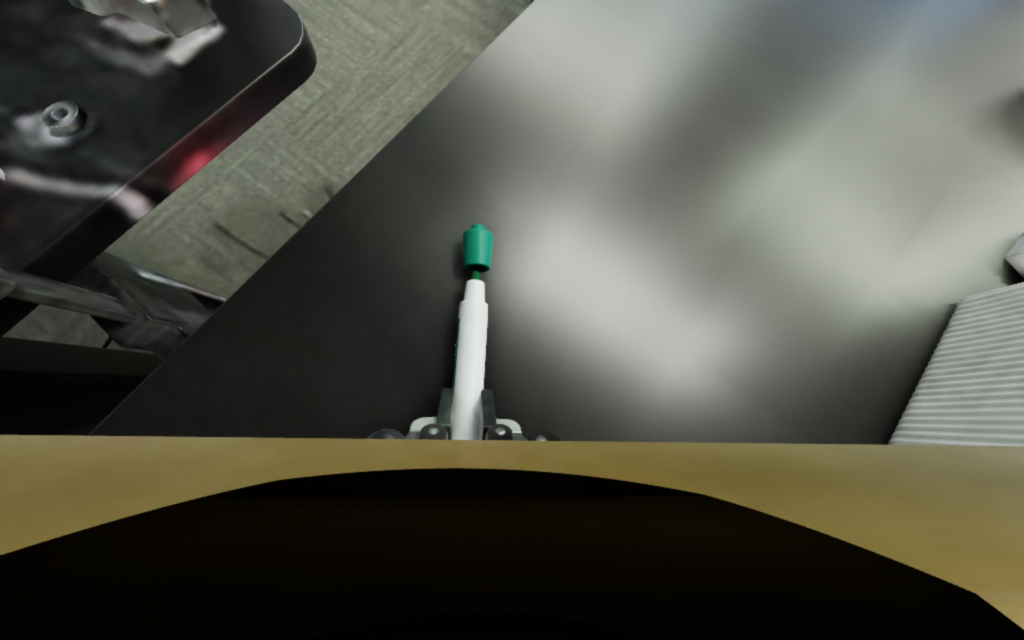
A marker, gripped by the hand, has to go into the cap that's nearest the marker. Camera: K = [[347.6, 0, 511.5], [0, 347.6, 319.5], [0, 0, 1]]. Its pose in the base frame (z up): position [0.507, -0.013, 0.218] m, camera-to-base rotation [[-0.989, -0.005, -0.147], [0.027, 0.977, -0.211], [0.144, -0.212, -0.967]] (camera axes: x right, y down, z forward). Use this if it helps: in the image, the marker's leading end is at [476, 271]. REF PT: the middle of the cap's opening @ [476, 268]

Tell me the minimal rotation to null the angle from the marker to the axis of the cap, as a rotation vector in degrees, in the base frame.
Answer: [-1, 0, 1]
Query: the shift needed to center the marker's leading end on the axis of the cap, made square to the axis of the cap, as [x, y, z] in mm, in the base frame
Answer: [-0.2, 0.0, -0.2]
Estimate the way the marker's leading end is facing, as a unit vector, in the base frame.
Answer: [-0.07, -1.00, -0.01]
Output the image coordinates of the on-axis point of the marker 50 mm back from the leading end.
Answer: [470, 350]
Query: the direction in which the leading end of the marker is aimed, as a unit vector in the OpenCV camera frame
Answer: [0.04, -0.97, 0.23]
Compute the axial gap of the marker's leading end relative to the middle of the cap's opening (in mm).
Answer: 2 mm
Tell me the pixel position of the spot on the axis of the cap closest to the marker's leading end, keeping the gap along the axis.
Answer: [476, 271]
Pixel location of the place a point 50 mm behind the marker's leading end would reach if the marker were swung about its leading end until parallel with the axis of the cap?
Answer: [471, 351]
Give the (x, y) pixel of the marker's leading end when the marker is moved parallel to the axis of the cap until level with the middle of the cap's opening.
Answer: [476, 268]
